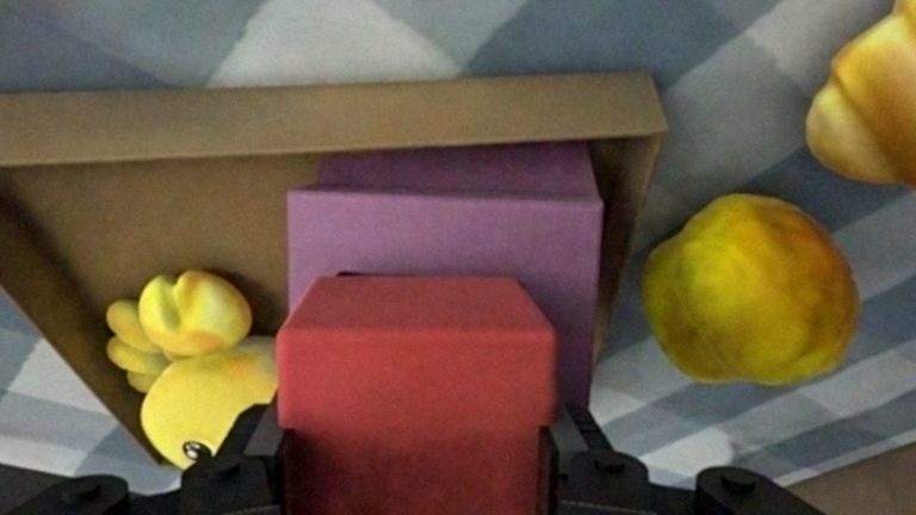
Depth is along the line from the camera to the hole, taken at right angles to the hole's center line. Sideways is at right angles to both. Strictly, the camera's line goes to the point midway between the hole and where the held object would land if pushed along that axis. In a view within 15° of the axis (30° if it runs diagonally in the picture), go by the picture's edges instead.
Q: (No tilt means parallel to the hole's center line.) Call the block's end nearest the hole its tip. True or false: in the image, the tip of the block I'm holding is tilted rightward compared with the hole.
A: False
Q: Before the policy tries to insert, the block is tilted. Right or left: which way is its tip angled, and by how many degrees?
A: Left, 10 degrees
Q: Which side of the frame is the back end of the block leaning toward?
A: Right
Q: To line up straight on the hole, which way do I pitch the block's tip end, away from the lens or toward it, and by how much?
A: Toward the lens, 6°
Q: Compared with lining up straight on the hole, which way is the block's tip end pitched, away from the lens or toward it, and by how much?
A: Away from the lens, 6°
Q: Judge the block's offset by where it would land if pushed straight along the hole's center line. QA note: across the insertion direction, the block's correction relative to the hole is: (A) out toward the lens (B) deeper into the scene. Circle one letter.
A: B
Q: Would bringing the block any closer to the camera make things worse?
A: Yes
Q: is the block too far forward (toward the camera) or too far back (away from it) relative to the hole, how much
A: too far forward, 4 mm
